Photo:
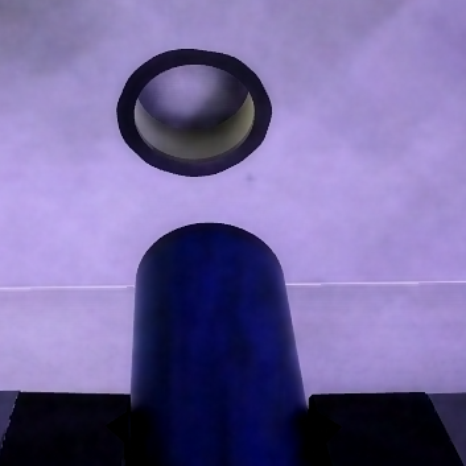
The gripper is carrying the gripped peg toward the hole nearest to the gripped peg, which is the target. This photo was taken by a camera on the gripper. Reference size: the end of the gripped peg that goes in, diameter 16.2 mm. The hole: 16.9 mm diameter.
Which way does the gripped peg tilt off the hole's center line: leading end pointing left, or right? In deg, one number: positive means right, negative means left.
1
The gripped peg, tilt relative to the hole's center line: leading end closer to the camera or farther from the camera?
Farther
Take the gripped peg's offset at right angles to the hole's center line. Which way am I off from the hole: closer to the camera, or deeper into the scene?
Closer to the camera.
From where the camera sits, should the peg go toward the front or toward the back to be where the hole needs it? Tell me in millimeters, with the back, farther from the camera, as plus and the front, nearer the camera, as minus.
+3 mm
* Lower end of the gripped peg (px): [209, 282]
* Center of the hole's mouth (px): [194, 115]
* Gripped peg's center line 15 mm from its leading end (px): [215, 385]
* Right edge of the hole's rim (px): [255, 111]
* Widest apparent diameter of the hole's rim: 121 px
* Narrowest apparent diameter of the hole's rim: 98 px
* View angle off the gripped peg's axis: 38°
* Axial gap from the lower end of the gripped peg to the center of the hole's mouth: 35 mm
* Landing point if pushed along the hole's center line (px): [196, 97]
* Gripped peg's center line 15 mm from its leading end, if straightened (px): [217, 400]
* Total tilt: 7°
